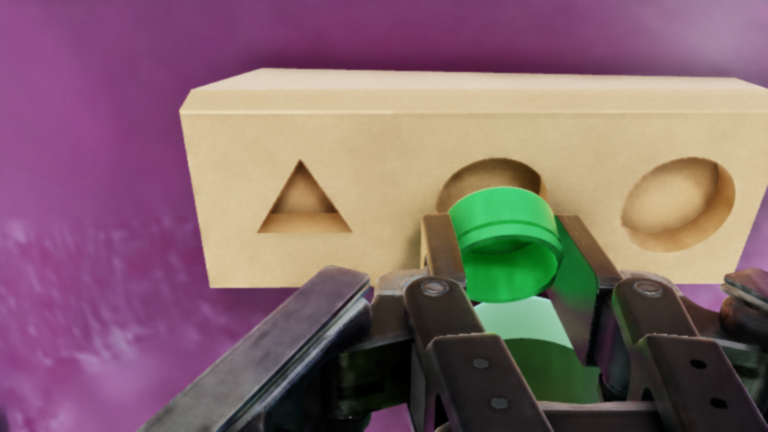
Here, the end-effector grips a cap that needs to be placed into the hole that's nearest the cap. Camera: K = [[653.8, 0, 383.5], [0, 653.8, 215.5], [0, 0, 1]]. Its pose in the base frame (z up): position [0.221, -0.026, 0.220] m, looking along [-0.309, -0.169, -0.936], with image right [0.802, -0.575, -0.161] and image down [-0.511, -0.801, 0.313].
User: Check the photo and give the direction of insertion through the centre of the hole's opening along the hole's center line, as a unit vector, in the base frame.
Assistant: [0.00, 0.31, -0.95]
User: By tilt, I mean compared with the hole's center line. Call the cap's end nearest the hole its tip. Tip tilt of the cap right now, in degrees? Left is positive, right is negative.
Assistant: -6°
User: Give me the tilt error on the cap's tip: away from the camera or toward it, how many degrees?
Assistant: Toward the camera, 16°
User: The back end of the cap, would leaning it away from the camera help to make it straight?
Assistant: No
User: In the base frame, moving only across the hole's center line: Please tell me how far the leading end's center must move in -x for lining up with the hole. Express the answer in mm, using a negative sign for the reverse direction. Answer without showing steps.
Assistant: +0.2
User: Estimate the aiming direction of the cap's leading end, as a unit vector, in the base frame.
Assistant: [0.19, 0.51, -0.84]
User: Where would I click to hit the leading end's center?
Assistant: (496, 220)
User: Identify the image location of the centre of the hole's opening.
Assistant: (491, 208)
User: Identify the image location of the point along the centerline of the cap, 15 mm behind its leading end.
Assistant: (503, 266)
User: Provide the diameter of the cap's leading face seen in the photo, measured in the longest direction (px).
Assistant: 110 px
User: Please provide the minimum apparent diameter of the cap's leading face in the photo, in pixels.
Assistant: 68 px
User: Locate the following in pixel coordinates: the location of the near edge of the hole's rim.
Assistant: (477, 161)
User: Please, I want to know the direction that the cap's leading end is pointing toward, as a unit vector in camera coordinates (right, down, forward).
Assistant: [-0.01, -0.77, 0.64]
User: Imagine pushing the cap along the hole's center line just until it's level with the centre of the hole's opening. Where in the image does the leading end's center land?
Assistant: (492, 208)
